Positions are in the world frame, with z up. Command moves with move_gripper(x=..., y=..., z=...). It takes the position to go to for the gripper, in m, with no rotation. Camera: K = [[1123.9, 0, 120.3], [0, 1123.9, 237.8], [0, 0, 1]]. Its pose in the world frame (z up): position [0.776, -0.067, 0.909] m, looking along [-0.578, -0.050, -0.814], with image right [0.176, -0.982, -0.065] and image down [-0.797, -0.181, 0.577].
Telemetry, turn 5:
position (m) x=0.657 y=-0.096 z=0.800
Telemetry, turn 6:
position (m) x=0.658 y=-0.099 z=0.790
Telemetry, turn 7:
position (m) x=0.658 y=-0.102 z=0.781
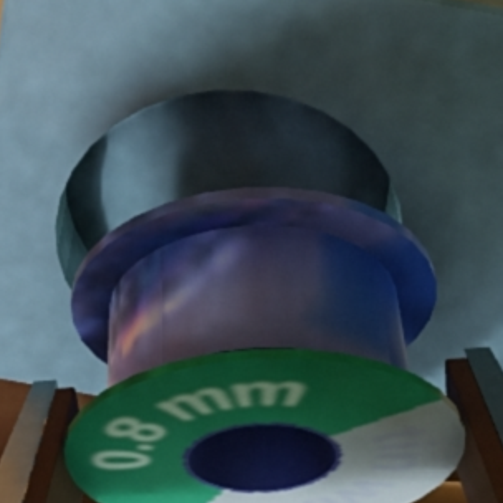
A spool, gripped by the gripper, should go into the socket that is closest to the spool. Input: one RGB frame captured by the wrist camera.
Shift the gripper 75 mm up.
move_gripper(x=0.658, y=-0.102, z=0.856)
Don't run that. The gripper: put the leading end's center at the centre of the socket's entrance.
move_gripper(x=0.656, y=-0.099, z=0.764)
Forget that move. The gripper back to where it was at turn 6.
move_gripper(x=0.658, y=-0.099, z=0.790)
